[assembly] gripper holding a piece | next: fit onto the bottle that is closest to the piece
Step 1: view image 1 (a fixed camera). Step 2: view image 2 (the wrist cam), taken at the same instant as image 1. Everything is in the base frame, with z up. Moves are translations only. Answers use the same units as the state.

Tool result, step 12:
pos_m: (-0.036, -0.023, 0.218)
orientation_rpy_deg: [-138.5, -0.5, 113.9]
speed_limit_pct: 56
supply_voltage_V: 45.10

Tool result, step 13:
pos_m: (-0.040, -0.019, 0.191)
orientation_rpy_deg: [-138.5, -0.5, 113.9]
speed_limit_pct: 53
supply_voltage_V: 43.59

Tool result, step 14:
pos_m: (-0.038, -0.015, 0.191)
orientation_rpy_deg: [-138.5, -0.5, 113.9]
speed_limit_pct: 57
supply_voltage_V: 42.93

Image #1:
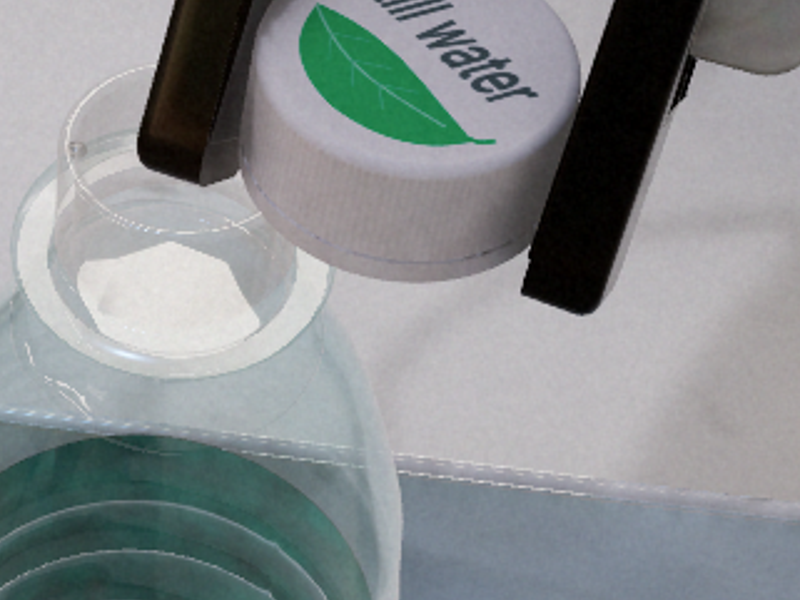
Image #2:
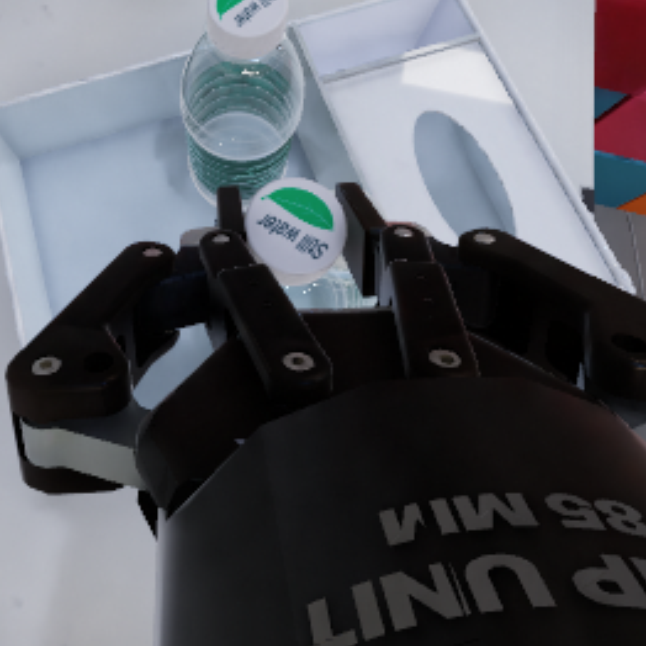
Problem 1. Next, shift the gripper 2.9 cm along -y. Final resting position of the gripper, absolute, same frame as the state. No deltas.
(-0.038, -0.044, 0.191)

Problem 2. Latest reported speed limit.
57%

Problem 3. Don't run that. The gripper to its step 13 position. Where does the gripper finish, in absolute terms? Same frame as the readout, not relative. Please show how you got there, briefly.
Now at (-0.038, -0.015, 0.191)
Move by (-0.002, -0.004, 0.000)
x: -0.038 - 0.002 = -0.040
y: -0.015 - 0.004 = -0.019
z: 0.191 + 0.000 = 0.191
Answer: (-0.040, -0.019, 0.191)
